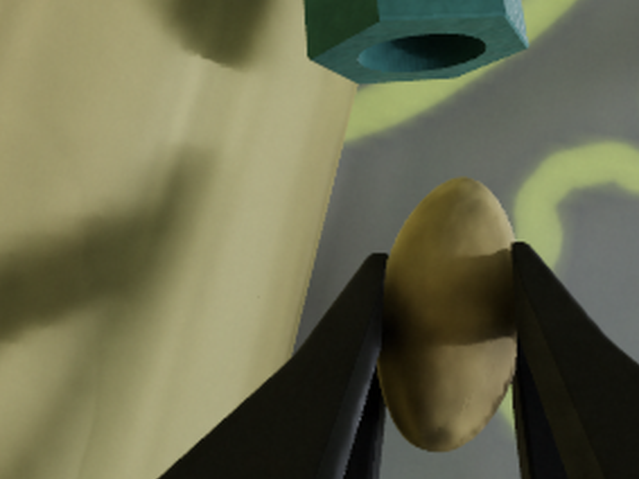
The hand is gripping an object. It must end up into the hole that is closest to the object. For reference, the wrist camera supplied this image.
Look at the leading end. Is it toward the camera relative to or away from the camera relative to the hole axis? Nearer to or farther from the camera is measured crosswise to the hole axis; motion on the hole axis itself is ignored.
away

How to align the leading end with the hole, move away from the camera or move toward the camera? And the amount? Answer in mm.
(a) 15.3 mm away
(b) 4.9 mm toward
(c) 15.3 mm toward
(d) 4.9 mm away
b

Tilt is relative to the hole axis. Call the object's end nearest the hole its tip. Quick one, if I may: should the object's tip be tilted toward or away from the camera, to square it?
Toward

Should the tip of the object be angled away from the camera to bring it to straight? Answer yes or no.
no

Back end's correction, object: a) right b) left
a

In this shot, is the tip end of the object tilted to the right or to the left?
It's tilted to the right.
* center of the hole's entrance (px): (423, 54)
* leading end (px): (466, 180)
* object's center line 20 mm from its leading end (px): (453, 292)
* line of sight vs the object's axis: 64°
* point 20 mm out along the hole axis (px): (436, 163)
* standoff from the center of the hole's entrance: 22.9 mm
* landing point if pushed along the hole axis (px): (450, 58)
